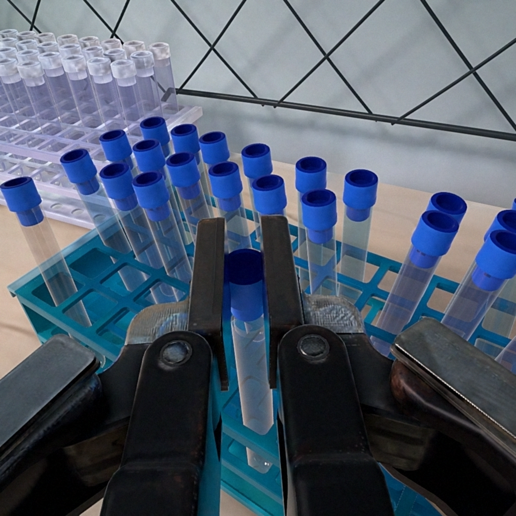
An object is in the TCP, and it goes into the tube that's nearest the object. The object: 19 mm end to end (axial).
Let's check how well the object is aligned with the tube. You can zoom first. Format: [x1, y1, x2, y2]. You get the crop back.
[200, 210, 350, 360]
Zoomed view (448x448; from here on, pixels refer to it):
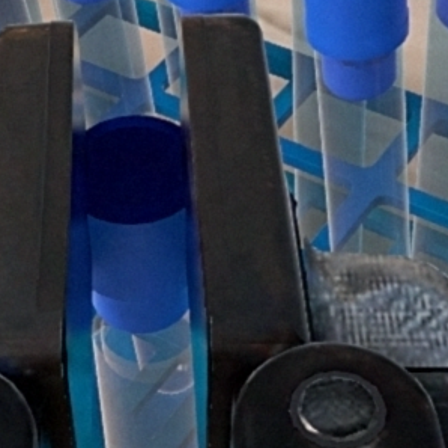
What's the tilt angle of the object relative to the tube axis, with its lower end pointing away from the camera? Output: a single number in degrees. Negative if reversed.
6
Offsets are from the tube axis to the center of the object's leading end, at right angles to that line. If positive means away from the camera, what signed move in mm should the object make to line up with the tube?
+2.7 mm
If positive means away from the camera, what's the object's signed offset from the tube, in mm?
-2.7 mm
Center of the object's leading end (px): [143, 297]
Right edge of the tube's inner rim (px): [197, 321]
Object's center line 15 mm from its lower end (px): [135, 195]
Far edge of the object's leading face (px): [140, 257]
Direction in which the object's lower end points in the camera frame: [0.03, 0.69, 0.73]
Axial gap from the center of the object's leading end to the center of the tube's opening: 7.2 mm
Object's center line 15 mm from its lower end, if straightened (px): [133, 183]
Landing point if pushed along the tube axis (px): [147, 346]
